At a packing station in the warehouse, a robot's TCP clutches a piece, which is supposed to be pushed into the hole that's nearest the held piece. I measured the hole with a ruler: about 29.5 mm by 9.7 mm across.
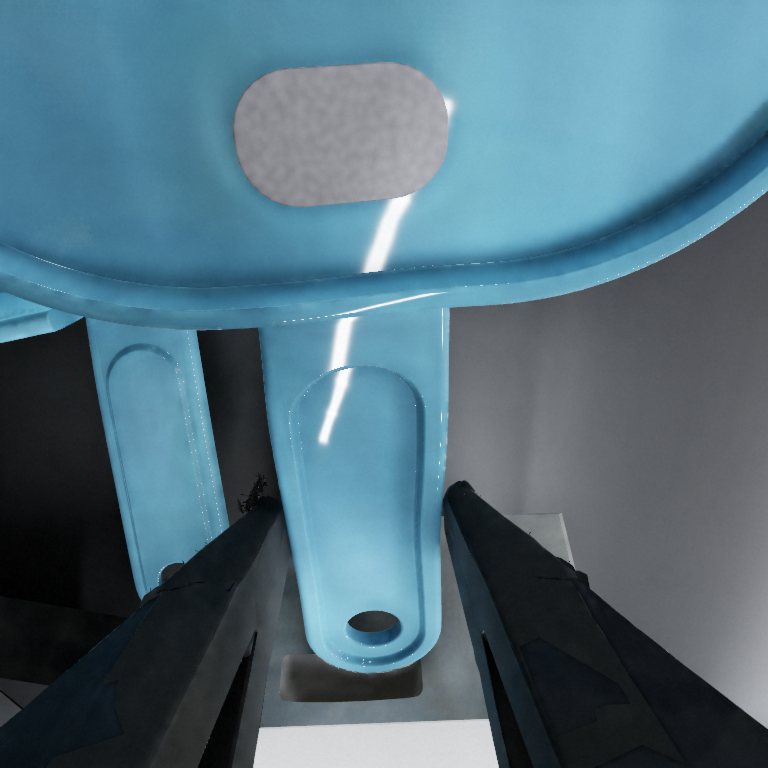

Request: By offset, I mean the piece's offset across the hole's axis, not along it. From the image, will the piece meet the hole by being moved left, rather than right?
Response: Yes
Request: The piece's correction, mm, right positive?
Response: -5.0 mm
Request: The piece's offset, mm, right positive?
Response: 5.0 mm
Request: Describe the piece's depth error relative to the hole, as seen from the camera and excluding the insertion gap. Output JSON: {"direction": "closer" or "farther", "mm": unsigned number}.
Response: {"direction": "farther", "mm": 2.6}
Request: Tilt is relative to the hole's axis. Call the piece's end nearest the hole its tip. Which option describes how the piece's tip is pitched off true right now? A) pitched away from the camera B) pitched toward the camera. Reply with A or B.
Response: B
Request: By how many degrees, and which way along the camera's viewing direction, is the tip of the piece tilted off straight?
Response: 14° toward the camera
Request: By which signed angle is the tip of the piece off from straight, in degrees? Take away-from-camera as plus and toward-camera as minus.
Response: -14°
